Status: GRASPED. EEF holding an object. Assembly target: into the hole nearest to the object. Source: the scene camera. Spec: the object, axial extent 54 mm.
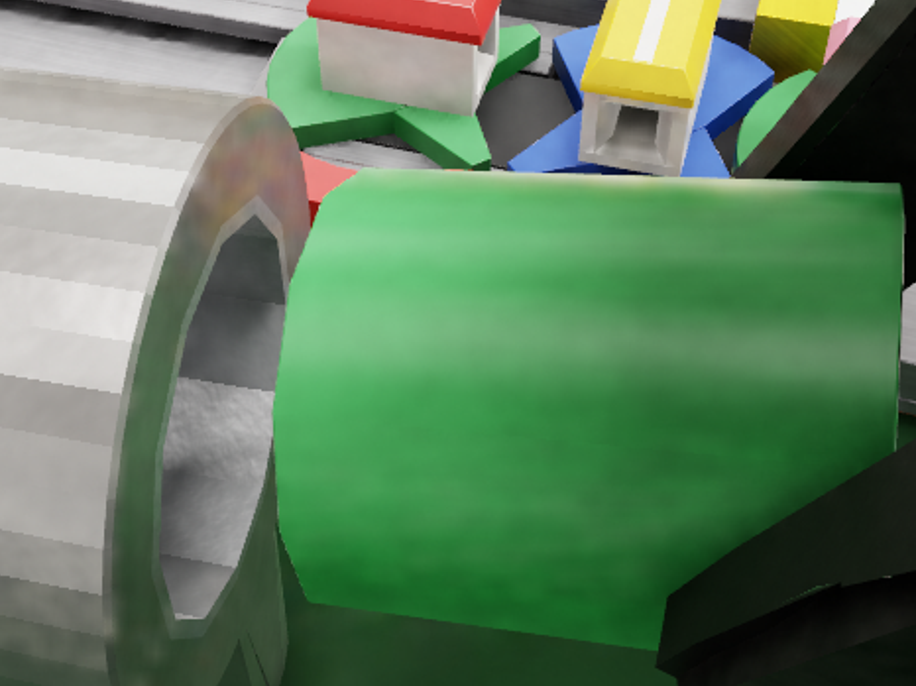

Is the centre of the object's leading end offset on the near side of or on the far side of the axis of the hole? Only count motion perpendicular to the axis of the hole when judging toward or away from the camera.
Near side

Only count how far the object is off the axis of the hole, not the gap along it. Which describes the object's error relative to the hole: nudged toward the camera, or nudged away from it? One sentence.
It's nudged toward the camera.

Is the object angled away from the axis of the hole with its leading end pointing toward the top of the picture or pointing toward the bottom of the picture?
Down

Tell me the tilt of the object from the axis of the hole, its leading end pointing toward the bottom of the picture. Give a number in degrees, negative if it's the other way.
4

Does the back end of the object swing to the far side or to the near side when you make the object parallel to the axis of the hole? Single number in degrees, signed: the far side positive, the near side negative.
8

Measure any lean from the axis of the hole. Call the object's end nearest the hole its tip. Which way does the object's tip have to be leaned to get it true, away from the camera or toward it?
Toward

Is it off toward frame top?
Yes

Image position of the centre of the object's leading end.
x=351, y=387

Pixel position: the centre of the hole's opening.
x=229, y=418

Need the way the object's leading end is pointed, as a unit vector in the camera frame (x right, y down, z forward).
[-0.93, -0.05, 0.35]

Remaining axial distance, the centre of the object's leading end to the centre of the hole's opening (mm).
15.8 mm

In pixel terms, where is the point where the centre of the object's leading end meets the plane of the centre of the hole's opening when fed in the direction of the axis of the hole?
x=213, y=365
